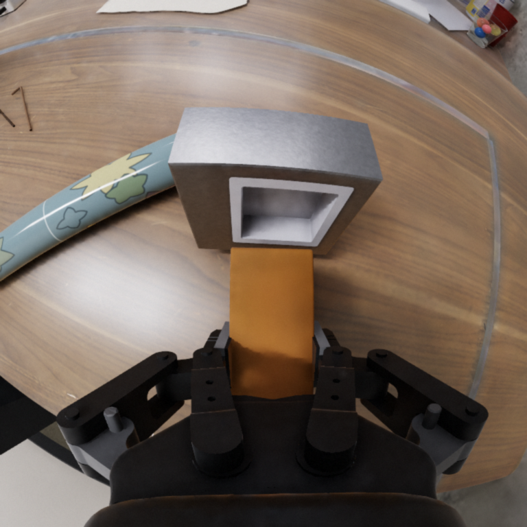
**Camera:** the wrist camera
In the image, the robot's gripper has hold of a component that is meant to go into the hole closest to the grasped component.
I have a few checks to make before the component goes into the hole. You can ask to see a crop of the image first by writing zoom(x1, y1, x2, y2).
zoom(130, 130, 450, 450)
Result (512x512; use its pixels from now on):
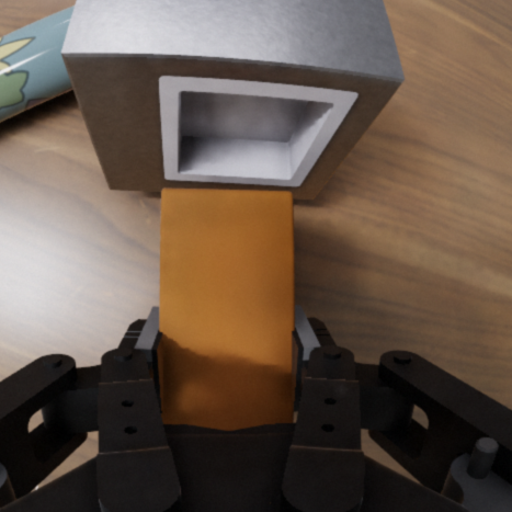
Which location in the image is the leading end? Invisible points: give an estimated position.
[226, 203]
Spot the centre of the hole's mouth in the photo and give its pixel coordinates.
[245, 142]
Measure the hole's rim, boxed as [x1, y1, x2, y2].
[177, 90, 335, 179]
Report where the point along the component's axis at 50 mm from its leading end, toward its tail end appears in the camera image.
[222, 339]
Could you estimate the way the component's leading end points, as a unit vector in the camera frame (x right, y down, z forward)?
[0.03, -0.99, 0.17]
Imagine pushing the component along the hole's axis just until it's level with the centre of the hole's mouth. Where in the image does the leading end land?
[227, 166]
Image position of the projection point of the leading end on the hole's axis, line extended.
[245, 184]
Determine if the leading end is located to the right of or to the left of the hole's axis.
left
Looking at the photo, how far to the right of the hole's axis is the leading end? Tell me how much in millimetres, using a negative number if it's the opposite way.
-6.5
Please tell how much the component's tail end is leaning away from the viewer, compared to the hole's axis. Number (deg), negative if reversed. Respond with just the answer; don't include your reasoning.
10
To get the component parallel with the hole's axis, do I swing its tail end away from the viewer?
no
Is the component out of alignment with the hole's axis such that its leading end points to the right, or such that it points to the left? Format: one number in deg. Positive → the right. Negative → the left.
1
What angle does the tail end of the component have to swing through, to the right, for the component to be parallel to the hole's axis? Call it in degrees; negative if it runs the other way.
1
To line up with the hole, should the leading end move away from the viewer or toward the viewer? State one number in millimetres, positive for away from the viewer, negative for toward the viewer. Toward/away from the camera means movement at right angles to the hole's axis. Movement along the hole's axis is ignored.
-18.6
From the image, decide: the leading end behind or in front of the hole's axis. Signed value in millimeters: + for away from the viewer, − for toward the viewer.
18.6
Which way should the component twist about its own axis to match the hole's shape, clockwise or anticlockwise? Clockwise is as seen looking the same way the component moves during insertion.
clockwise
